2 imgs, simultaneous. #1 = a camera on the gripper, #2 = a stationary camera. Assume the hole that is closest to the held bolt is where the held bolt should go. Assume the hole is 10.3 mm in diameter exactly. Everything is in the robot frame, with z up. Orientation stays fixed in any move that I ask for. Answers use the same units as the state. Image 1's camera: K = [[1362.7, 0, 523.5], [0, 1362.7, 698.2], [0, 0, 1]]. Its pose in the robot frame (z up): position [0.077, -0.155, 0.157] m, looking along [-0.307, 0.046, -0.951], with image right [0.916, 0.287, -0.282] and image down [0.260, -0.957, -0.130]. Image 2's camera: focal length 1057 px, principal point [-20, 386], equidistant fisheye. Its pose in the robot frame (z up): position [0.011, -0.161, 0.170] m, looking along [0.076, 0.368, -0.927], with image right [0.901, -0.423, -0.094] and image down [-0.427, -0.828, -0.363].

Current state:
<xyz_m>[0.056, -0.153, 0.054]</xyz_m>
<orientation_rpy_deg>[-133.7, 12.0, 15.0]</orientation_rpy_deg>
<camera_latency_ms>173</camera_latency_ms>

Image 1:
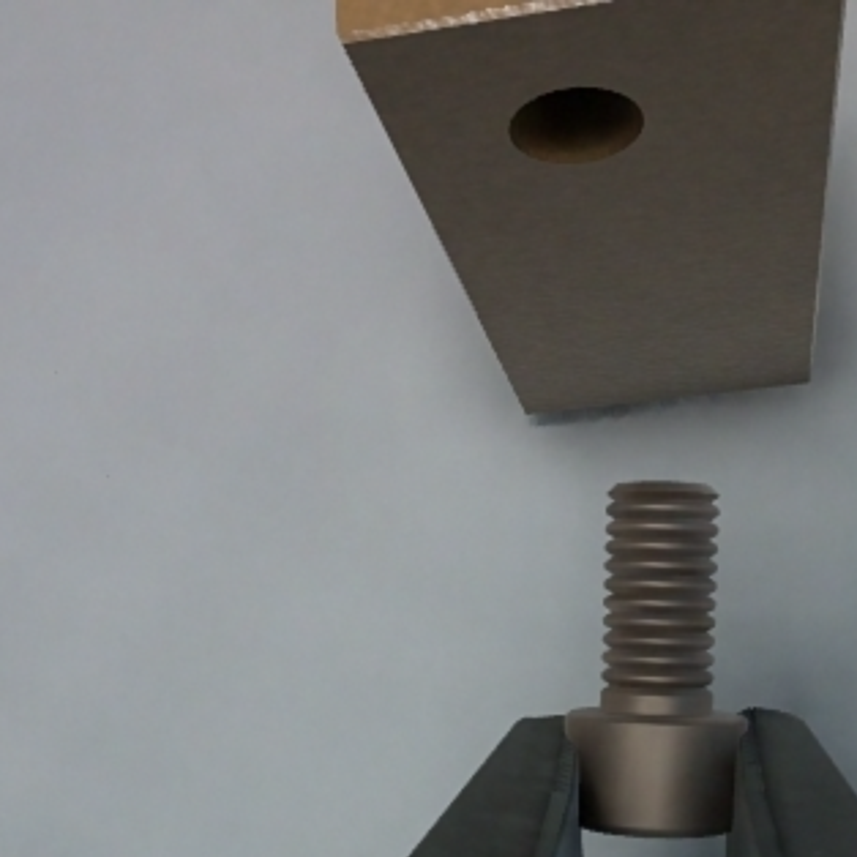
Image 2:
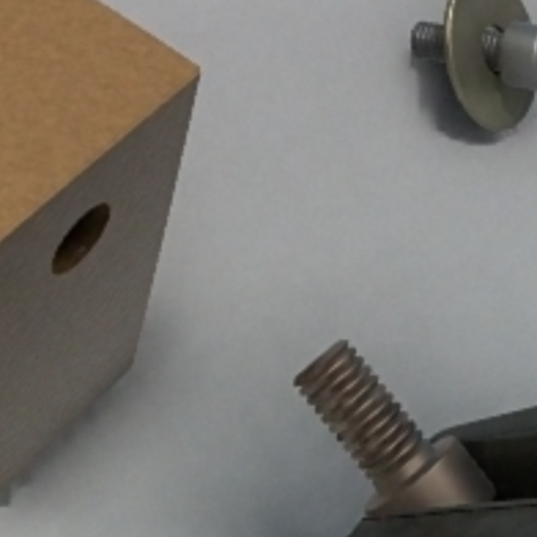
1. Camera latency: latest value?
173 ms
